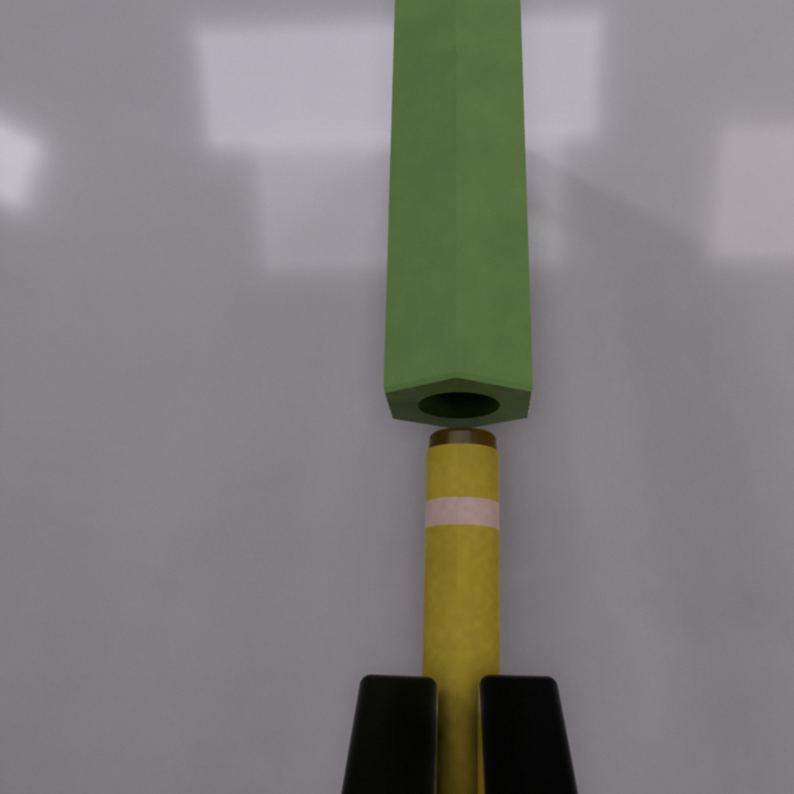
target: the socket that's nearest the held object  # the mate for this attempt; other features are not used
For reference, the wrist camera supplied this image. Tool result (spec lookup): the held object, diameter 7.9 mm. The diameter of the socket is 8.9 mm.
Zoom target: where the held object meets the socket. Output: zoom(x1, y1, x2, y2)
zoom(220, 310, 670, 760)
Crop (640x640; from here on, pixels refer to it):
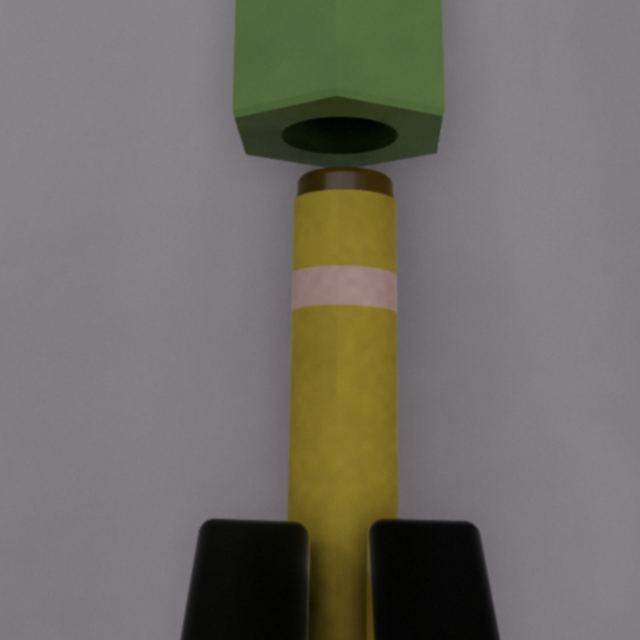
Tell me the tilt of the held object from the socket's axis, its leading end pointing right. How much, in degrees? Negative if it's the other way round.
1
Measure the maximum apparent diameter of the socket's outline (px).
117 px
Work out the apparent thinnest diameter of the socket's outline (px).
37 px
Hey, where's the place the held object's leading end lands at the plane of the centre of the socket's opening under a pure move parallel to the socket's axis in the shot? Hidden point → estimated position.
(344, 145)
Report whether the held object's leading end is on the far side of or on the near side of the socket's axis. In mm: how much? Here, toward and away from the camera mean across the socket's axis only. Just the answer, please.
Far side, 2.2 mm
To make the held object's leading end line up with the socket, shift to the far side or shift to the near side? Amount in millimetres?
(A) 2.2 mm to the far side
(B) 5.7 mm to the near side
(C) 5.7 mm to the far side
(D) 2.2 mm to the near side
D
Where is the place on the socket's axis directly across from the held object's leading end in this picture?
(339, 169)
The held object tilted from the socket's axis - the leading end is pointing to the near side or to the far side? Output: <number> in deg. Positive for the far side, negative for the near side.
-1
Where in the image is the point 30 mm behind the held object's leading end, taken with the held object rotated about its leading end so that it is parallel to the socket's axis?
(346, 592)
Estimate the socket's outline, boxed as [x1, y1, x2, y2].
[281, 116, 398, 153]
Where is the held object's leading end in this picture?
(345, 177)
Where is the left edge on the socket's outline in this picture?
(280, 136)
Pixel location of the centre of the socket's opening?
(339, 136)
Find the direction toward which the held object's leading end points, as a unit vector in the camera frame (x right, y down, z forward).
[0.03, -0.95, 0.31]
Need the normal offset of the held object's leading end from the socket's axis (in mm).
2.2 mm
